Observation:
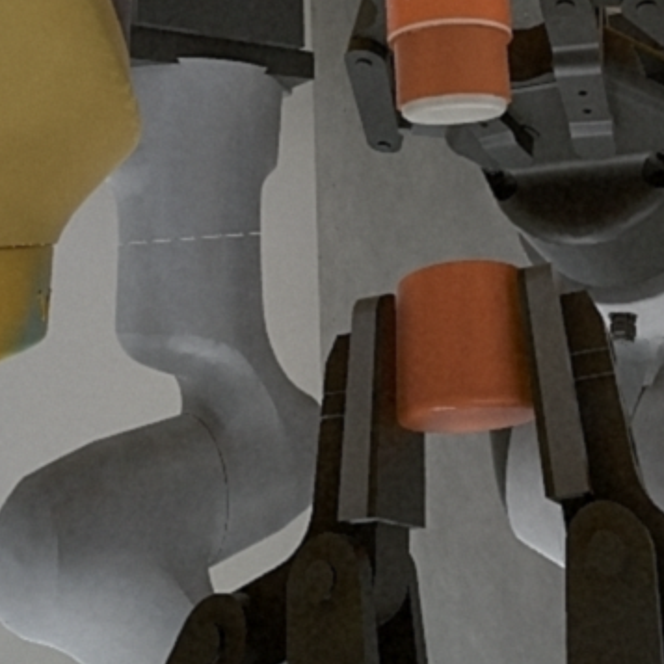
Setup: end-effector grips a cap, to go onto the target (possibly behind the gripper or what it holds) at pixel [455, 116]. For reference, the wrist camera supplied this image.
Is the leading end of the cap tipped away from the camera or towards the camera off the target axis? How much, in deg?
Away, 25 degrees
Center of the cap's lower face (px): [463, 285]
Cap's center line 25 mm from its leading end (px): [472, 422]
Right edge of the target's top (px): [507, 112]
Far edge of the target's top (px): [456, 124]
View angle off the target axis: 81 degrees
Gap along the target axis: 35.0 mm
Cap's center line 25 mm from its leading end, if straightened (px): [472, 418]
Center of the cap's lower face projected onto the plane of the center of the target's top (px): [451, 116]
